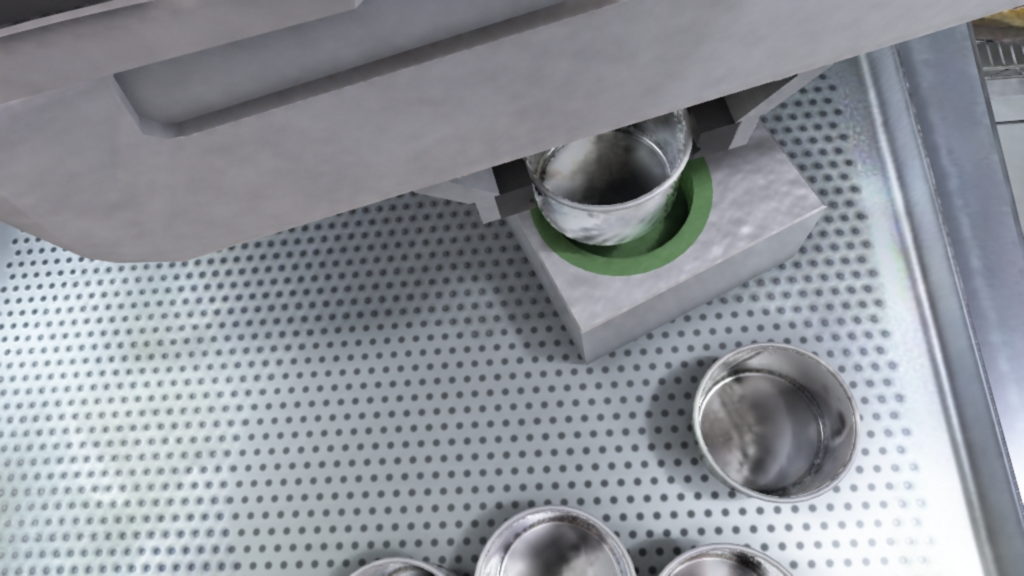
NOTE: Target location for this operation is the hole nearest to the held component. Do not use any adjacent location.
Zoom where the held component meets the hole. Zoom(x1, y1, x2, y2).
zoom(460, 30, 800, 370)
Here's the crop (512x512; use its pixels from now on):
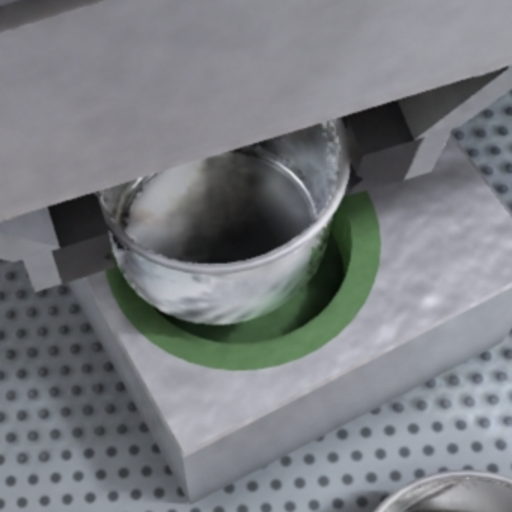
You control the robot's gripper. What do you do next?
Tilt the held component's top 3.7° to the near side, pivoting on its lower end. Shift the held component 3.8 mm right and 1.1 mm to the far side. Then push it straight in.
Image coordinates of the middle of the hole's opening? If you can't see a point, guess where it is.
(239, 242)
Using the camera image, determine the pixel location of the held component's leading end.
(218, 233)
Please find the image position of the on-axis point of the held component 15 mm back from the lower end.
(216, 187)
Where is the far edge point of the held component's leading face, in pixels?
(219, 145)
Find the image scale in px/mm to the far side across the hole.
4.7
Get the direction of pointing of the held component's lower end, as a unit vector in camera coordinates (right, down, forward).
[0.15, 0.39, 0.91]
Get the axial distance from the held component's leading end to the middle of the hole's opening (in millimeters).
5.8
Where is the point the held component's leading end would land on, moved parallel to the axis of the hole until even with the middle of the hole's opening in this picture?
(219, 247)
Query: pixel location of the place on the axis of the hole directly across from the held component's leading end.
(239, 227)
